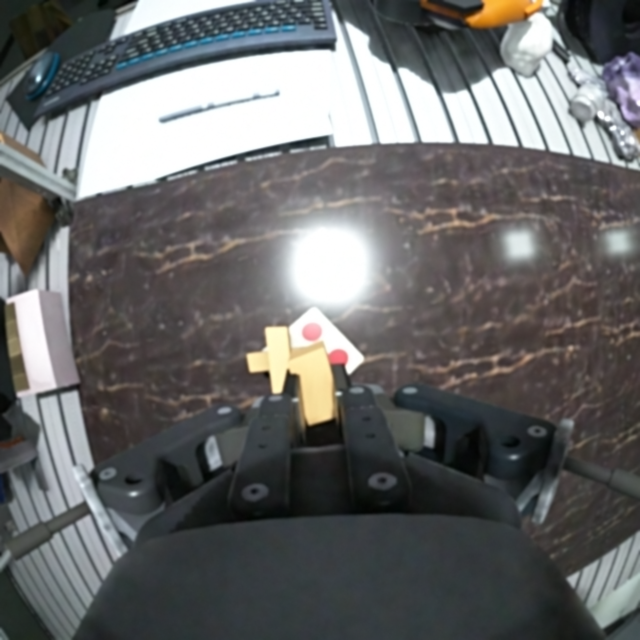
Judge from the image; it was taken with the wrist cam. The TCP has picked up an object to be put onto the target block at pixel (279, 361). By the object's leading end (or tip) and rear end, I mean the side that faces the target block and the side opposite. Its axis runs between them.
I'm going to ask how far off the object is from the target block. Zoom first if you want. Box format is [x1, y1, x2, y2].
[220, 280, 400, 460]
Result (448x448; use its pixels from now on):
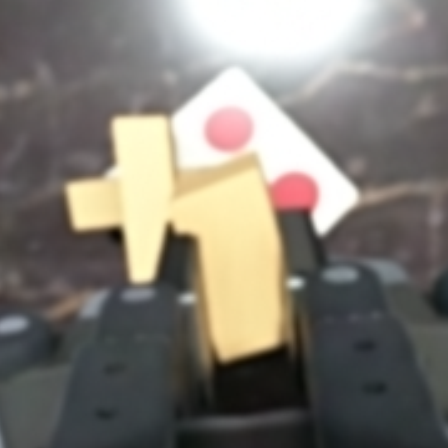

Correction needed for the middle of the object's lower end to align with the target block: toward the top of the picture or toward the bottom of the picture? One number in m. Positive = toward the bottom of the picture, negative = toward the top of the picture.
-0.0044

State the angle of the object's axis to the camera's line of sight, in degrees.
23°

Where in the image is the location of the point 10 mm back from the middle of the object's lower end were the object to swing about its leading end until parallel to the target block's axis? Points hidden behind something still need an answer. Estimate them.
(238,248)

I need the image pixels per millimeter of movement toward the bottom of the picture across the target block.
4.1

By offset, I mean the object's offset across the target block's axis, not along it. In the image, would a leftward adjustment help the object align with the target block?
Yes

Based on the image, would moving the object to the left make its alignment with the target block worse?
No

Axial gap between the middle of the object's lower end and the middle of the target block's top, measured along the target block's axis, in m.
Unclear from nearly end-on: probably 0.0200 to 0.0410 m. A look from the side would settle it.

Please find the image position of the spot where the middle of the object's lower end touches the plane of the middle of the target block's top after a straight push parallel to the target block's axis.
(242,221)

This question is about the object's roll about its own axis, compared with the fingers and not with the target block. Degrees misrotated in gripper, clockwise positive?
-10°

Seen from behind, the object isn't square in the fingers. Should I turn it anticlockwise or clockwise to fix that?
clockwise

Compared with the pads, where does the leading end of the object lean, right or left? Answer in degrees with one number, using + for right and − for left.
2

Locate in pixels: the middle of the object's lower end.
(239,240)

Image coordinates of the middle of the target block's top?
(148,202)

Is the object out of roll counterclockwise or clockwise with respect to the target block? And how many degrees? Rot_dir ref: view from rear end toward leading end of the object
counterclockwise, 10°

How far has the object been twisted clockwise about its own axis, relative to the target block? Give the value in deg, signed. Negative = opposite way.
-10

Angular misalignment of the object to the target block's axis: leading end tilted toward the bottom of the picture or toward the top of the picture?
up

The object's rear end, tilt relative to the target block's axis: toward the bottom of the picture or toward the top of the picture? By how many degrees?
down, 14°

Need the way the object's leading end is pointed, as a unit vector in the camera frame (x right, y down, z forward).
[0.00, -0.22, 0.98]
